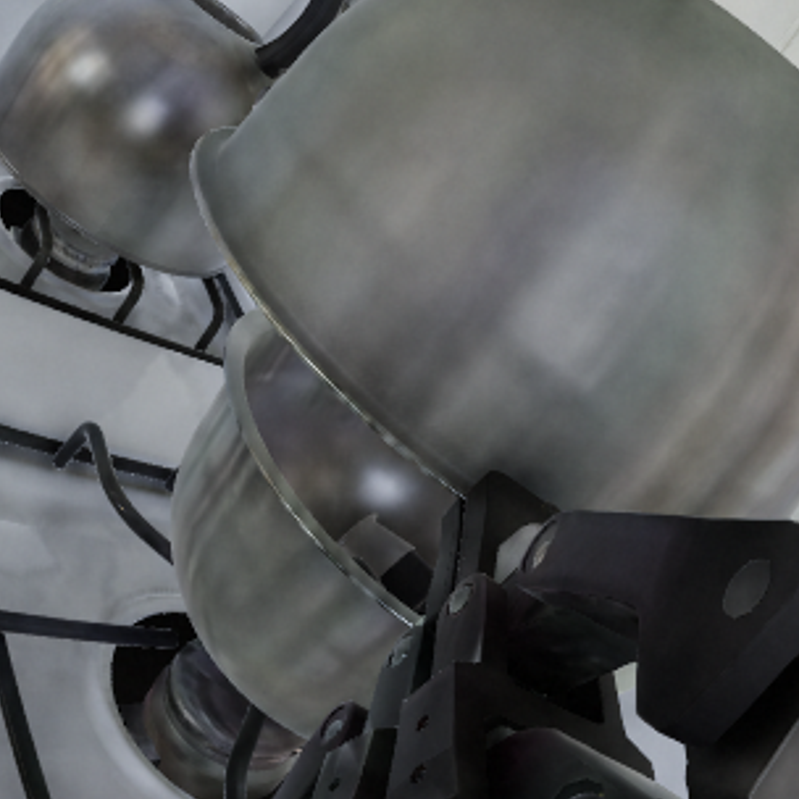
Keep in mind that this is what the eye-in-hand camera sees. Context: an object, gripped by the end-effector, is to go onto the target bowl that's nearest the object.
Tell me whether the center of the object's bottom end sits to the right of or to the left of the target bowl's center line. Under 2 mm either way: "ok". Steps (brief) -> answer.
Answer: Lower end at [492, 349], target bowl at [458, 481]
Gap along the axis ≈ 44.6 mm
Pushed straight on, it lands at [404, 450]
Its miss has a component of 60.8 px left
Scale that way ≈ 3.08 px/mm
Offset = 60.8 / 3.08 = 19.7 mm
Answer: left

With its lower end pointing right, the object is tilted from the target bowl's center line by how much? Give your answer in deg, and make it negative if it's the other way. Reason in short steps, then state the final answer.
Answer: Lower end at [492, 349]
50 mm back along its center line: [595, 223]
If it were straight, that would be at [596, 223]
The difference has a component of 1.4 px left
At about 3.33 px/mm, that's 1.4 / 3.33 = 0.4 mm
Its rear end leans asin(0.4 / 50) = 0° that way
Answer: 0

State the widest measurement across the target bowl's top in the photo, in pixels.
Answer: 542 px

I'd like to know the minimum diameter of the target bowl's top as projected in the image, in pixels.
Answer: 219 px

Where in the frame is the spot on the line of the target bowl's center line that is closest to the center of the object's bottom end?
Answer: [545, 383]
